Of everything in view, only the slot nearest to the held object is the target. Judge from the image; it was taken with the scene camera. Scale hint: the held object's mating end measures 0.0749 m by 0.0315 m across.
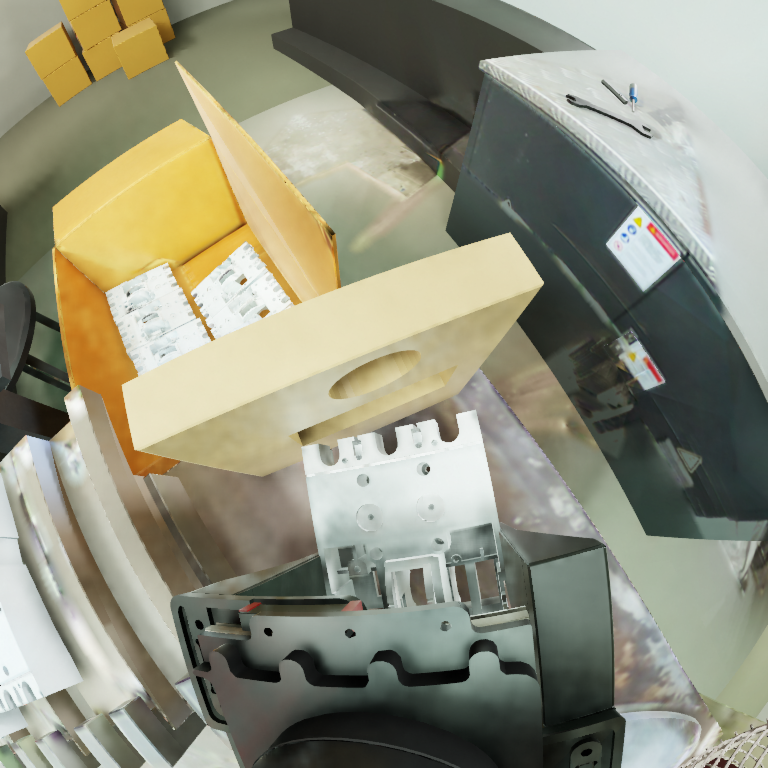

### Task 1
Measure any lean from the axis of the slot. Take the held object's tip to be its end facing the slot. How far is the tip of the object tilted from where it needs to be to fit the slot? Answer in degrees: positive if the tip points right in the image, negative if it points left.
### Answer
+14°

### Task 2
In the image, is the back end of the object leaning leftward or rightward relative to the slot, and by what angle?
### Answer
Leftward, 14°

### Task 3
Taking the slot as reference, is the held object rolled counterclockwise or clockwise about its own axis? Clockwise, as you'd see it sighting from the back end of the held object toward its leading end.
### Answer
counterclockwise

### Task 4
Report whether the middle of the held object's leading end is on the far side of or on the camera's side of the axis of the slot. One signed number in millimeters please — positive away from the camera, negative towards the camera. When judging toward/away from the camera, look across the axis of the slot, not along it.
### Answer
2.5

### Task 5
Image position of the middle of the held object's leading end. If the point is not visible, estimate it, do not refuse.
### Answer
x=392, y=433

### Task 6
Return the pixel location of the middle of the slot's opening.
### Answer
x=375, y=408

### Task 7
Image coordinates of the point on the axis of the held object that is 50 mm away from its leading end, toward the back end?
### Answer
x=412, y=544

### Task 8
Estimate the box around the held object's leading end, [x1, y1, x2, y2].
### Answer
[301, 409, 475, 451]

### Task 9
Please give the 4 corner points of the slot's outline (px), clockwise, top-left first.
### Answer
x=287, y=436, x=458, y=364, x=445, y=386, x=302, y=446

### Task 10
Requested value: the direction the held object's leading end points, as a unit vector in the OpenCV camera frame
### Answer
[-0.17, -0.95, 0.27]

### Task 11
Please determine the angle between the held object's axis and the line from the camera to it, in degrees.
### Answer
82°

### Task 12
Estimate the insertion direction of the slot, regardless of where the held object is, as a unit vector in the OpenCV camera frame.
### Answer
[-0.40, -0.88, 0.25]

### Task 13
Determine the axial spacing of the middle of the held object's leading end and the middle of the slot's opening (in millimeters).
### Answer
13.1 mm

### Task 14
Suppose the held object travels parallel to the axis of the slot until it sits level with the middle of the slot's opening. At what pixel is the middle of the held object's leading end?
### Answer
x=380, y=407
